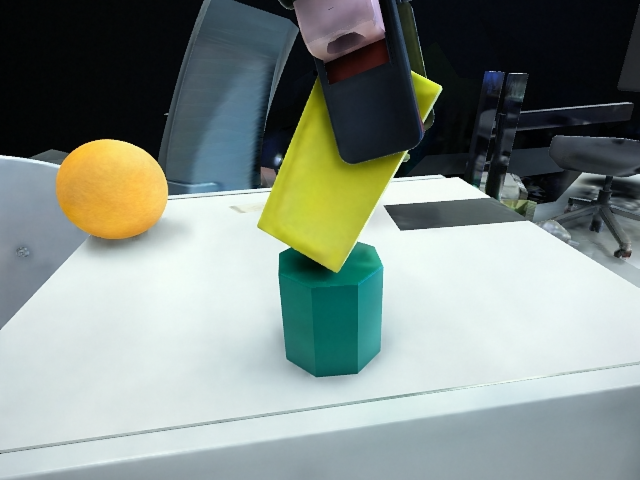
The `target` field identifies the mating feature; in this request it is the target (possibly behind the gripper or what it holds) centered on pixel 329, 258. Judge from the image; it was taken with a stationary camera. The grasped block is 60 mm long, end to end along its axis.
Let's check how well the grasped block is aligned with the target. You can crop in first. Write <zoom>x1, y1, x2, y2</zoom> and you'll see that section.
<zoom>160, 110, 450, 400</zoom>
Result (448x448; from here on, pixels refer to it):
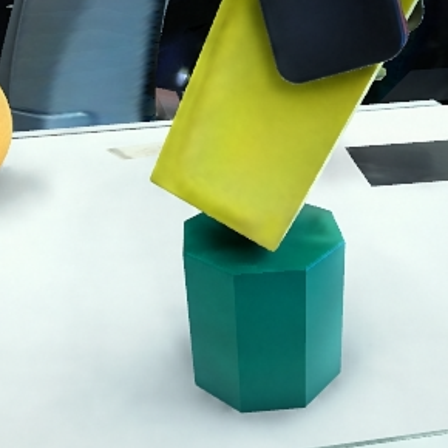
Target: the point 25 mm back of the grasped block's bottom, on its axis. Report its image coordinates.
(280, 95)
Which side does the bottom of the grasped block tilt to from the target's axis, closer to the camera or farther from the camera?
Farther
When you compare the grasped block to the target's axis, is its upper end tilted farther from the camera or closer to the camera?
Closer
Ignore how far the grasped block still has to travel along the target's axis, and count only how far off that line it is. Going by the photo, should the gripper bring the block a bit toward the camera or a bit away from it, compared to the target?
A bit away from the camera, 3.4 mm.
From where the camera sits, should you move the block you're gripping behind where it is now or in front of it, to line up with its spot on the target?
Behind
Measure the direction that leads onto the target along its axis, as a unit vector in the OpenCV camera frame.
[0.04, 0.90, 0.43]
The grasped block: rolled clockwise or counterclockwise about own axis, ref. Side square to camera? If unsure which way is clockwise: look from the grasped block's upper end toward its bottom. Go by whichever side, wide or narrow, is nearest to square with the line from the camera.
Clockwise
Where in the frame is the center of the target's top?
(261, 229)
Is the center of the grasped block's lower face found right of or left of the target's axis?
Left
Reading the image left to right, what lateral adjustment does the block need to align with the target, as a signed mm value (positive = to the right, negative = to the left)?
+6.3 mm
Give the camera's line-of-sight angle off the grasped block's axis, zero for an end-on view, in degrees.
64°
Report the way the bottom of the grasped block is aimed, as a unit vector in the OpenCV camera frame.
[-0.40, 0.80, 0.44]
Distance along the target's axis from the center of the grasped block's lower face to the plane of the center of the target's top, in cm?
1.12 cm
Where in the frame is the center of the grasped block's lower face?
(232, 193)
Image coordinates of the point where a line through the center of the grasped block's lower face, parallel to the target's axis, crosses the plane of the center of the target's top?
(235, 237)
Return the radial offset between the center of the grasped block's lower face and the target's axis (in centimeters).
0.71 cm
